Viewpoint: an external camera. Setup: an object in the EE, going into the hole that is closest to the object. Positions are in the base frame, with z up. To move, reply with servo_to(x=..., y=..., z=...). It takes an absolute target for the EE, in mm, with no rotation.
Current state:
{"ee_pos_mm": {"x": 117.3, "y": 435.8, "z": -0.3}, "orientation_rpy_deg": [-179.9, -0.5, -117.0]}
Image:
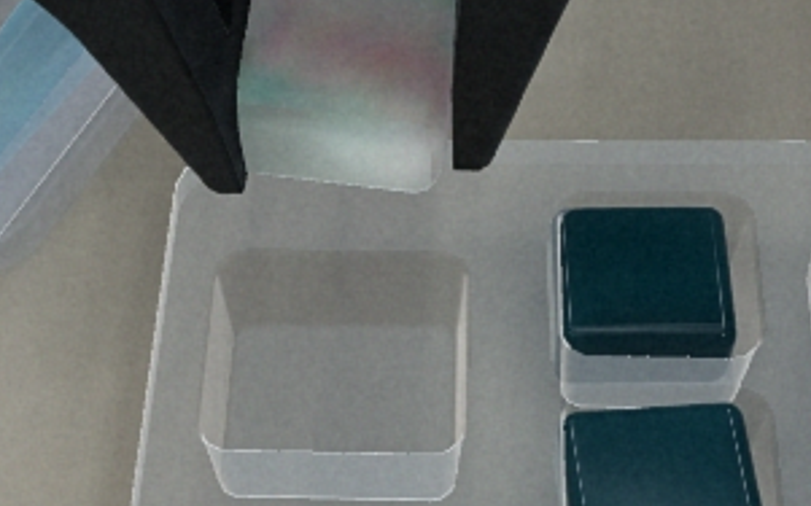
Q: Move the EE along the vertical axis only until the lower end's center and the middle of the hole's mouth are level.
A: servo_to(x=117.3, y=435.8, z=-30.4)
